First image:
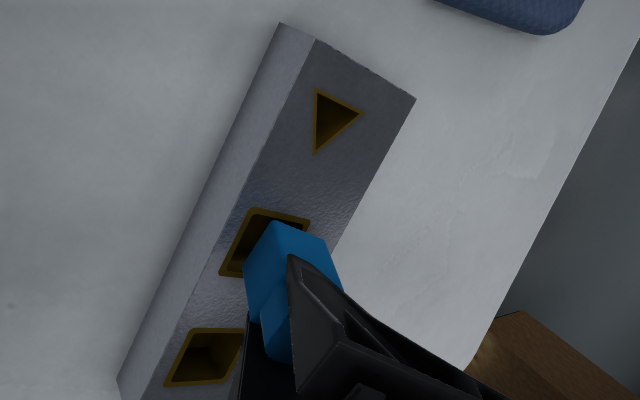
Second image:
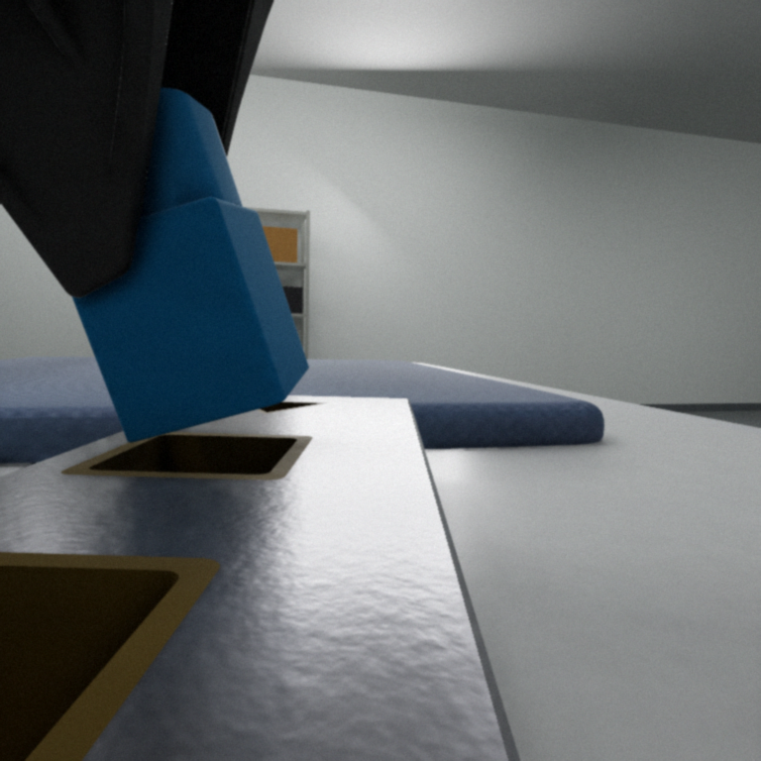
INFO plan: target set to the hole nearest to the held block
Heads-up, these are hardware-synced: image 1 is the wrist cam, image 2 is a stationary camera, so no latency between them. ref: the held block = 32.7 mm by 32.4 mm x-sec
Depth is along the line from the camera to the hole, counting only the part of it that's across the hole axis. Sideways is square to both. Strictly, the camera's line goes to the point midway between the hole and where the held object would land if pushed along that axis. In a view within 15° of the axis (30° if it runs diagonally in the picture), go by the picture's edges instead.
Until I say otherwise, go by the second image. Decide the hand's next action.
Tilt the held block's rear end 18° right and 2° away from the camera, pivoting on its leading end. Move the held block 4.6 mm left and 1.7 mm towards the camera. Then guide it straight in.
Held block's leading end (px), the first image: (283, 254)
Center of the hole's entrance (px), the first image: (266, 246)
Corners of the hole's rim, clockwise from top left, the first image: (253, 213), (304, 224), (277, 276), (224, 270)
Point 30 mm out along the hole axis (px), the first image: (294, 281)
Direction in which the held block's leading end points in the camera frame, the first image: [-0.23, -0.50, 0.83]
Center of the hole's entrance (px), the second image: (206, 451)
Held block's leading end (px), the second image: (228, 401)
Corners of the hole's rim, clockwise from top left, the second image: (83, 469), (162, 434), (298, 438), (267, 474)
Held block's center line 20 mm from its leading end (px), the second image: (197, 313)
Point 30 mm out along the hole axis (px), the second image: (206, 311)
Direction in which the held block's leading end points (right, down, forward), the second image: [0.27, 0.94, 0.21]
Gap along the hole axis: 10.6 mm
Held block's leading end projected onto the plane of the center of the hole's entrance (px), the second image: (228, 449)
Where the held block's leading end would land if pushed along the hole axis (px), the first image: (274, 243)
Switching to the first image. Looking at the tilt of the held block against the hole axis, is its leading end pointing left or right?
Right
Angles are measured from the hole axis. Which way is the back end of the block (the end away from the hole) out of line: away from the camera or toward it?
Toward it
